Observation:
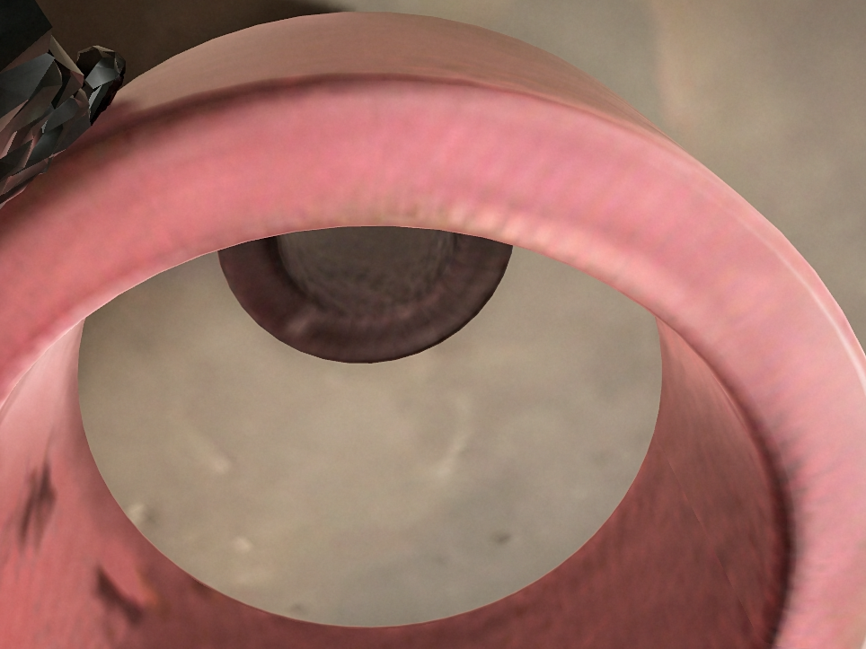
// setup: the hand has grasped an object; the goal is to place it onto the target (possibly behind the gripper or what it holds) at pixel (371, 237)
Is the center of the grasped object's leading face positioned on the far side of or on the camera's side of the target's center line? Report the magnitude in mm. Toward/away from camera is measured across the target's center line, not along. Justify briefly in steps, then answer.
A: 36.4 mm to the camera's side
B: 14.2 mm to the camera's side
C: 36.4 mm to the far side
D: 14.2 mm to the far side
Leading end at (377,399), target at (371,237)
Gap along the axis ≈ 4.9 mm
Pushed straight on, it lands at (372,371)
Its miss has a component of 131.6 px away from the camera
Scale that way ≈ 9.29 px/mm
Offset = 131.6 / 9.29 = 14.2 mm
Answer: D
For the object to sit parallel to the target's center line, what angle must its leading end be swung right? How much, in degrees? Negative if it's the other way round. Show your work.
Leading end at (377,399)
20 mm back along its center line: (378,533)
If it were straight, that would be at (406,546)
The difference has a component of 24.9 px left
At about 13.52 px/mm, that's 24.9 / 13.52 = 1.8 mm
Its back end leans asin(1.8 / 20) = 5° that way, so its leading end points right
Answer: -5
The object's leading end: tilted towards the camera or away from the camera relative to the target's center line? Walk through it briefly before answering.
If it were straight, the object would be seen about 34° from end-on
It's seen about 30° from end-on
Its back end leans 34 - 30 = 4° towards the camera, so its leading end points away from the camera
Answer: away
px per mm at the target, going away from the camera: 10.0
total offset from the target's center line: 14.4 mm
